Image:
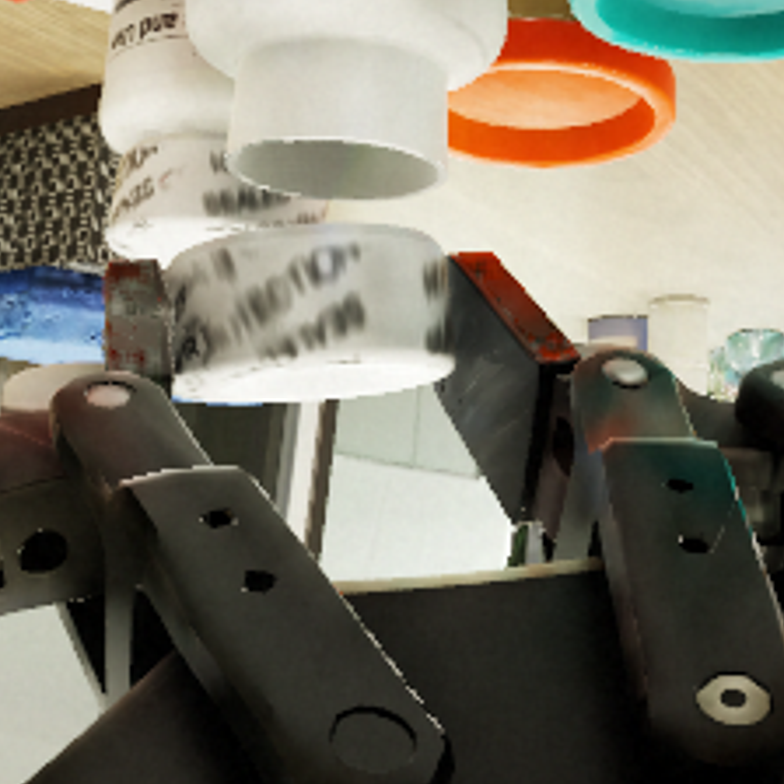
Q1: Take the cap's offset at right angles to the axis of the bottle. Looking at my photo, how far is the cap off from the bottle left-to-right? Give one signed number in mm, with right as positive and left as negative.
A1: -3.5 mm
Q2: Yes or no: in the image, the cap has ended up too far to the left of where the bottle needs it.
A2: Yes
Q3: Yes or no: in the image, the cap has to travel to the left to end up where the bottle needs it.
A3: No
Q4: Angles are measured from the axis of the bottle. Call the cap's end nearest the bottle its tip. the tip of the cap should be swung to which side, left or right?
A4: right
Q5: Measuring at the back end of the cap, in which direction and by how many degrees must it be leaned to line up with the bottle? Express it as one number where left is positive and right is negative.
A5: +9°
